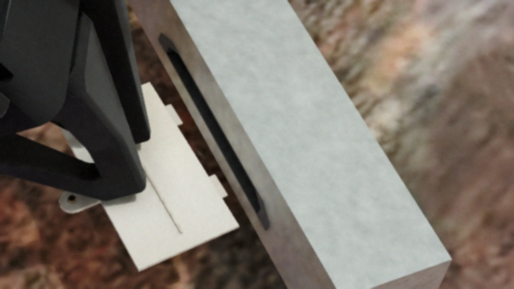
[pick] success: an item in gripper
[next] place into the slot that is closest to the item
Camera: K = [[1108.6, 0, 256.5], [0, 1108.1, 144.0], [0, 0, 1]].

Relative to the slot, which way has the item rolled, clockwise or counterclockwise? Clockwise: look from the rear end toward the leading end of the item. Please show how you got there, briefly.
Across its leading end, its midline runs from [170, 104] to [228, 195]
Matched to the slot, that would run from [171, 100] to [227, 198]
So it's rolled about 6° counterclockwise
Answer: Counterclockwise

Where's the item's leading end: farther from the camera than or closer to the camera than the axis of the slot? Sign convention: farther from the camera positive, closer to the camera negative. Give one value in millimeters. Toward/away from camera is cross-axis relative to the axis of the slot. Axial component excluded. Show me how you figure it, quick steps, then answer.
Leading end at [198, 148], slot at [212, 125]
Gap along the axis ≈ 2.3 mm
Pushed straight in, it lands at [205, 147]
Its miss has a component of 12.3 px farther from the camera
Scale that way ≈ 1.71 px/mm
Offset = 12.3 / 1.71 = 7.2 mm
Answer: 7.2

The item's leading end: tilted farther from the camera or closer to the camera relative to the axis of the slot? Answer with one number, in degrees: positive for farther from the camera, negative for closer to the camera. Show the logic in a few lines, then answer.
If it were straight, the item would be seen about 61° from end-on
It's seen about 74° from end-on
Its rear end leans 74 - 61 = 13° farther from the camera, so its leading end points closer to the camera
Answer: -13

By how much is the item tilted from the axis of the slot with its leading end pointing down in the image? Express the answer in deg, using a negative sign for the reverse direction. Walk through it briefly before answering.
Leading end at [198, 148]
30 mm back along its center line: [105, 187]
If it were straight, that would be at [107, 170]
The difference has a component of 16.1 px down in the image
At about 3.54 px/mm, that's 16.1 / 3.54 = 4.5 mm
Its rear end leans asin(4.5 / 30) = 9° that way, so its leading end points up in the image
Answer: -9

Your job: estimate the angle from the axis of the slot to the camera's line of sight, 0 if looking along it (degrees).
60

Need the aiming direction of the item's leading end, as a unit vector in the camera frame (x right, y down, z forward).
[0.87, -0.37, 0.32]

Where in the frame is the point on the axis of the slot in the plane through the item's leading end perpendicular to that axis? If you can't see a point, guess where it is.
[206, 126]
